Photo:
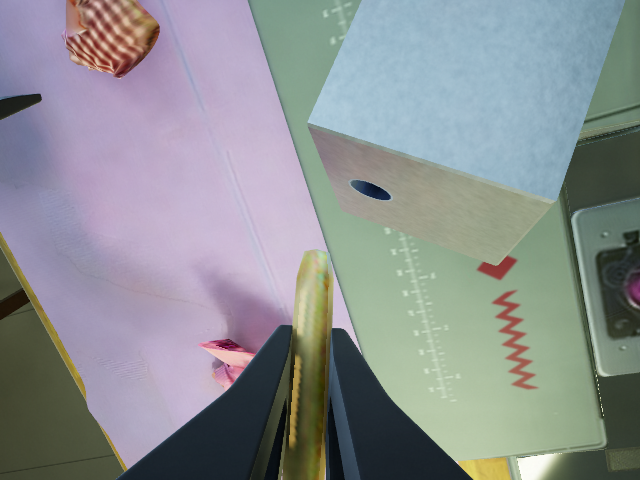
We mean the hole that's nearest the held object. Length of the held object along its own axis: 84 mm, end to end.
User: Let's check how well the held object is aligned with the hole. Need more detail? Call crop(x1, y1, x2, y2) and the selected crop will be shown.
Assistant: crop(110, 100, 460, 450)
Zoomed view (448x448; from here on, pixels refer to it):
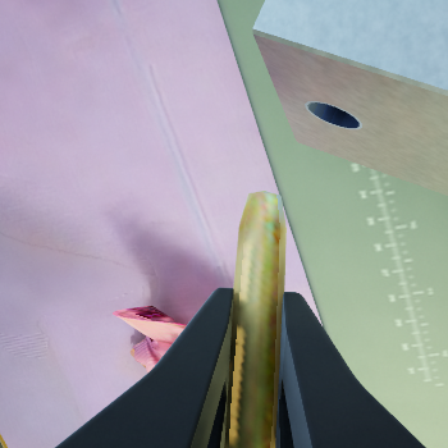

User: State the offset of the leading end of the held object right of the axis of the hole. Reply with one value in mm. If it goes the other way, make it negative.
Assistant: -6.3

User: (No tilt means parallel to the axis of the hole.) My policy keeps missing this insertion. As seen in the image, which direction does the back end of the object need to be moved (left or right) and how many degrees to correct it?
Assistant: Left, 19 degrees

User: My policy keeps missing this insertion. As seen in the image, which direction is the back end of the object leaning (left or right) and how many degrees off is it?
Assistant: Right, 19 degrees

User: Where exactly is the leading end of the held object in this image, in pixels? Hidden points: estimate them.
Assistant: (264, 190)

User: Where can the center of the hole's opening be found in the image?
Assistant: (333, 115)

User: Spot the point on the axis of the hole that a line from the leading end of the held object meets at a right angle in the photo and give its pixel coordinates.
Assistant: (297, 204)

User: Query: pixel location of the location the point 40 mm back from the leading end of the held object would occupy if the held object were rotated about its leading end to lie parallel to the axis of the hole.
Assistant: (174, 404)

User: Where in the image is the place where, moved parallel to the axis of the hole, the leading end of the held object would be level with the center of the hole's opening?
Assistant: (302, 102)
